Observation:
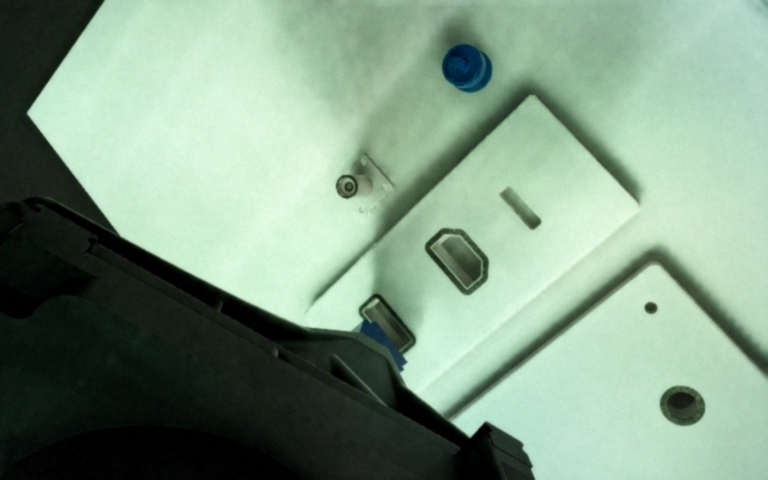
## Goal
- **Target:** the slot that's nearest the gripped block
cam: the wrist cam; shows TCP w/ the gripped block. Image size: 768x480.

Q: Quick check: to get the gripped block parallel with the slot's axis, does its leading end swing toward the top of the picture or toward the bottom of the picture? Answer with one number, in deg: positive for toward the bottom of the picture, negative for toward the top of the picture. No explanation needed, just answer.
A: -3
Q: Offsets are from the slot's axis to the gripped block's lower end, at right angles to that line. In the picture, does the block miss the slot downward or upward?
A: It misses downward in the picture.
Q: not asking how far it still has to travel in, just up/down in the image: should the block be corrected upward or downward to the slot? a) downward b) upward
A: b
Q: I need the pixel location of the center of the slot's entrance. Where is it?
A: (386, 325)
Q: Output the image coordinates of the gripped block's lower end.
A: (384, 346)
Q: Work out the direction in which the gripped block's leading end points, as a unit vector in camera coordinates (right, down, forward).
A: [0.36, -0.04, 0.93]
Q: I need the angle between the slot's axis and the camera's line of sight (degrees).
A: 24 degrees
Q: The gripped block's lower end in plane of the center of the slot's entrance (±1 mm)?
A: no
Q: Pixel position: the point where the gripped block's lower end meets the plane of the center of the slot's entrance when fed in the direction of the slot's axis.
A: (393, 340)
